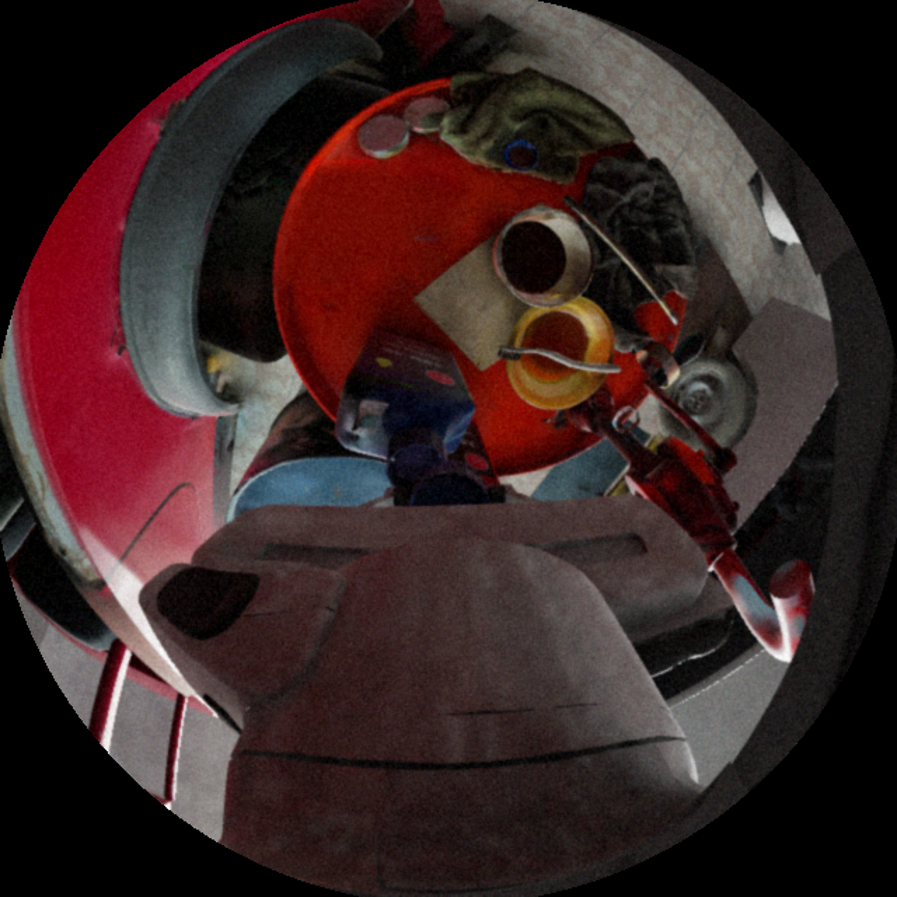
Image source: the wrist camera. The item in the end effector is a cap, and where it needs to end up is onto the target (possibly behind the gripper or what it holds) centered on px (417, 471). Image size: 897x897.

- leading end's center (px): [449, 498]
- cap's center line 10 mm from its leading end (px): [449, 503]
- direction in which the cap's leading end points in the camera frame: [-0.01, -0.16, 0.99]
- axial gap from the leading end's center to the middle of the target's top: 22 mm
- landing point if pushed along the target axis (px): [445, 476]
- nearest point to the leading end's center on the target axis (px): [418, 493]
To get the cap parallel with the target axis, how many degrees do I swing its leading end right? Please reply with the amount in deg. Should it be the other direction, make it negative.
-4
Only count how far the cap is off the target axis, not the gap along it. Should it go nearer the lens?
Yes
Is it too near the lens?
No
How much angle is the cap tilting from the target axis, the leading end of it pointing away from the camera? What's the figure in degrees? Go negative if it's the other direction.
25
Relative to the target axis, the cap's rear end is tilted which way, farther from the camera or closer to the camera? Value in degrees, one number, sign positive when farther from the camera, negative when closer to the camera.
-25
